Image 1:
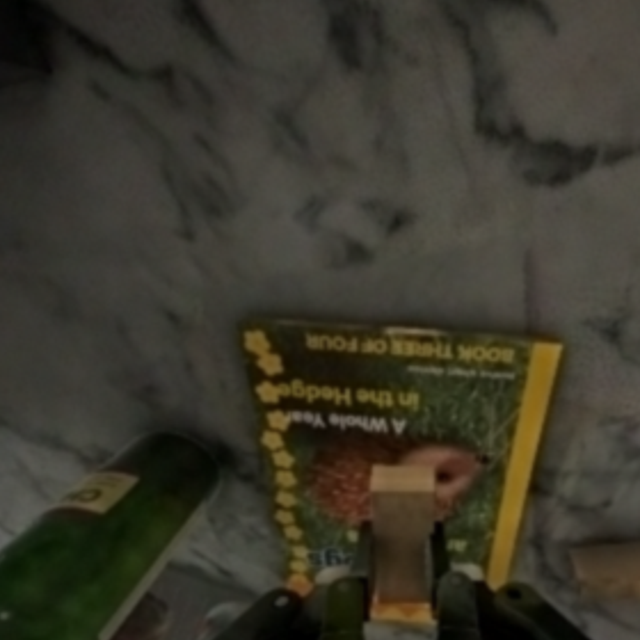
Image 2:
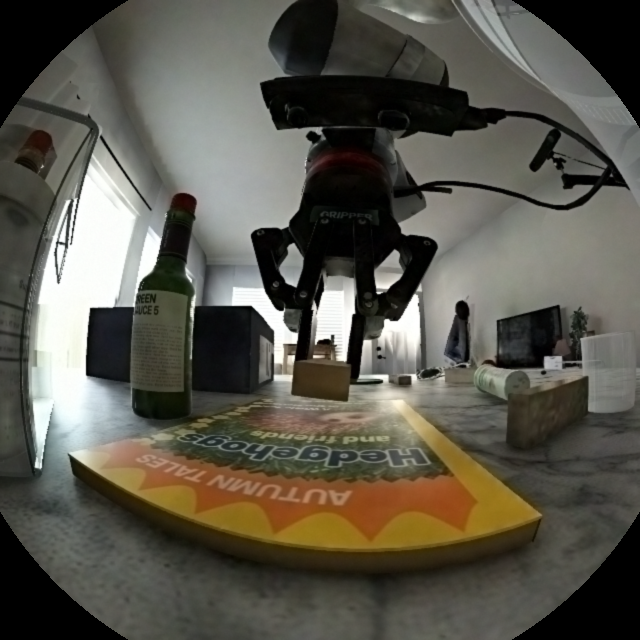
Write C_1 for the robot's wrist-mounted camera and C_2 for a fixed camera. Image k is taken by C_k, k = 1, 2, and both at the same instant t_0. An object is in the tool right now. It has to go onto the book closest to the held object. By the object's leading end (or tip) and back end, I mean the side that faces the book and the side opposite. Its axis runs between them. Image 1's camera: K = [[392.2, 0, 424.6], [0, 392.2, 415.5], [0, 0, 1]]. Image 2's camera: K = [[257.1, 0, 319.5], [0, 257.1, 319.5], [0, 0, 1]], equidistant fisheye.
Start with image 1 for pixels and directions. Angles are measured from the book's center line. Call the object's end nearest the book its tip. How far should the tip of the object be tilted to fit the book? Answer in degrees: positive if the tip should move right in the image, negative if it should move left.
+6°
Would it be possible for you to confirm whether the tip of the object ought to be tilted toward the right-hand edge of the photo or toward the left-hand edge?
It ought to be tilted toward the right-hand edge.
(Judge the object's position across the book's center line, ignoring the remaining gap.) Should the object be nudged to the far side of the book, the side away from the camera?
Yes
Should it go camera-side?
No.
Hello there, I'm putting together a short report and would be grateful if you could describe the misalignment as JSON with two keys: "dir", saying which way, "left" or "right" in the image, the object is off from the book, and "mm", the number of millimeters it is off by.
{"dir": "right", "mm": 5.0}
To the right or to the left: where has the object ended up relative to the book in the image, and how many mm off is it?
To the right, 5.0 mm
